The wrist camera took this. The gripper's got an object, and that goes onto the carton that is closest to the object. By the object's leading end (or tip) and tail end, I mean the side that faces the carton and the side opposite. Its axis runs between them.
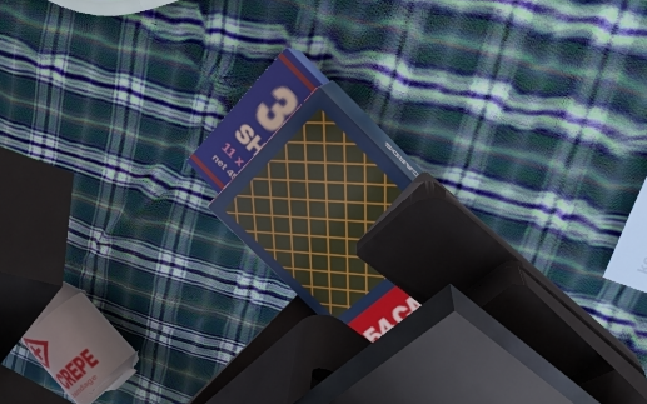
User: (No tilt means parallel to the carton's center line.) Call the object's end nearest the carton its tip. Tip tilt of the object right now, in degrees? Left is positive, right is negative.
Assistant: -3°
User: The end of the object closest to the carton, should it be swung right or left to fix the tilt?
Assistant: It should be swung left.
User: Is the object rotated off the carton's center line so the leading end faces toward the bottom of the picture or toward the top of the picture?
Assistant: Up
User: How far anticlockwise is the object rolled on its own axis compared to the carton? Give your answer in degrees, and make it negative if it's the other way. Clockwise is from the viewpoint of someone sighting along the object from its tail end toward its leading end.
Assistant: -1
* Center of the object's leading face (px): (366, 227)
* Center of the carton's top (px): (330, 205)
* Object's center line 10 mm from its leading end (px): (361, 238)
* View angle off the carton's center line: 18 degrees
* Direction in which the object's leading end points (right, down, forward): [0.24, -0.33, 0.91]
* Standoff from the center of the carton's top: 28.9 mm
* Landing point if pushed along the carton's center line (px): (377, 209)
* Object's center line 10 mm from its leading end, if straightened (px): (362, 235)
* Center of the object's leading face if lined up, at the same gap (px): (313, 222)
